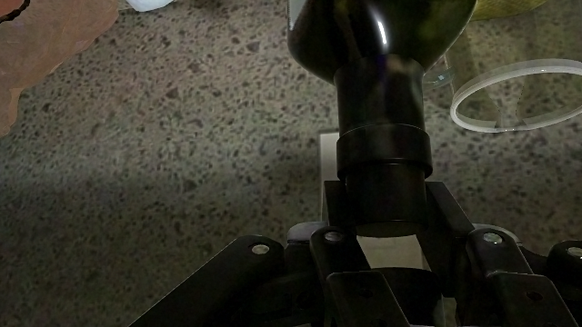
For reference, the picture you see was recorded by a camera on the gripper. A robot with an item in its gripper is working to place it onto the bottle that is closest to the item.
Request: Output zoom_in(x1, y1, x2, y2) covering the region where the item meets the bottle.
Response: zoom_in(300, 170, 440, 310)
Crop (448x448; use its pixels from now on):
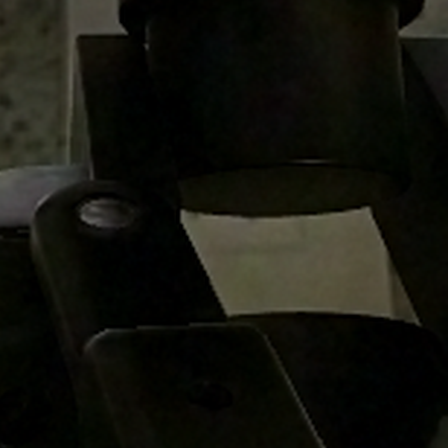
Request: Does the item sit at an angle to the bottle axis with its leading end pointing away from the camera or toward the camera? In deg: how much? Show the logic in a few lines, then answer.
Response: If it were straight, the item would be seen about 83° from end-on
It's seen about 78° from end-on
Its back end leans 83 - 78 = 5° toward the camera, so its leading end points away from the camera
Answer: Away, 5°
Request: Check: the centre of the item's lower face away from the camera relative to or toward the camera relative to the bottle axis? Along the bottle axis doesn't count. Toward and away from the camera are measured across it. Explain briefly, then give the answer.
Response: Leading end at (286, 345), bottle at (280, 194)
Gap along the axis ≈ 13.7 mm
Pushed straight on, it lands at (277, 205)
Its miss has a component of 11.3 px away from the camera
Scale that way ≈ 2.08 px/mm
Offset = 11.3 / 2.08 = 5.4 mm
Answer: Away
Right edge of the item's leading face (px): (446, 342)
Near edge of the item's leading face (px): (283, 309)
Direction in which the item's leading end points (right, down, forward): [0.02, -0.90, 0.43]
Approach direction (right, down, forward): [0.00, -0.94, 0.34]
